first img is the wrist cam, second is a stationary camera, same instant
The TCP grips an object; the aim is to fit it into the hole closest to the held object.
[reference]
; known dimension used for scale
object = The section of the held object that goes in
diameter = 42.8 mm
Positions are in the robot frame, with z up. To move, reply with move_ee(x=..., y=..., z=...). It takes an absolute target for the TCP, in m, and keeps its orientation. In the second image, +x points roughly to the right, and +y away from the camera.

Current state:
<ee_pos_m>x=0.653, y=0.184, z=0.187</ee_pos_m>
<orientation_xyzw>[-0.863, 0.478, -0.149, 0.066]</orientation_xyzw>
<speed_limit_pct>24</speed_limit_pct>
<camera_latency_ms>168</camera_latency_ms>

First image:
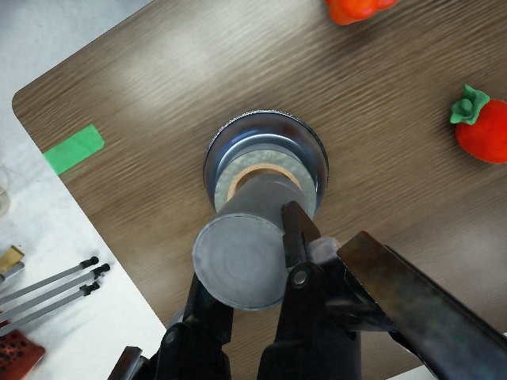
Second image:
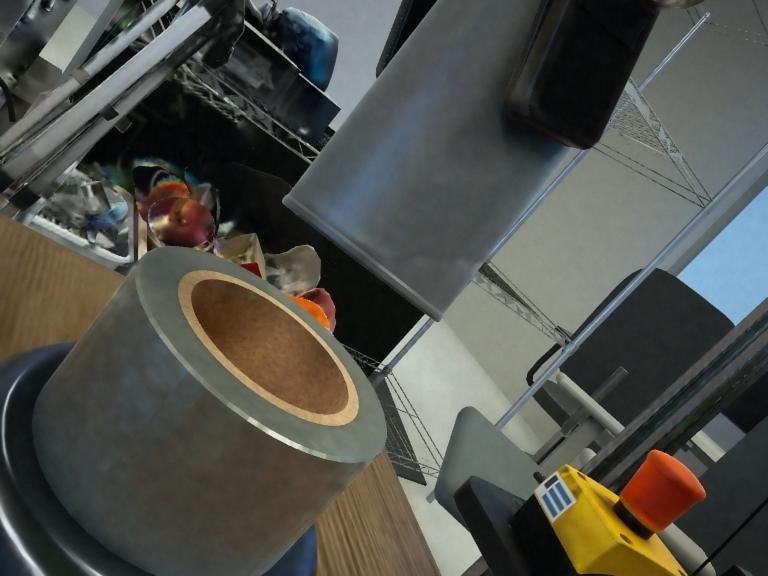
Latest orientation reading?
[-0.863, 0.478, -0.149, 0.066]
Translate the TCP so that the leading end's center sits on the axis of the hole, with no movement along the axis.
move_ee(x=0.650, y=0.187, z=0.187)
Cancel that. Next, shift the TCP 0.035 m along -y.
move_ee(x=0.653, y=0.149, z=0.187)
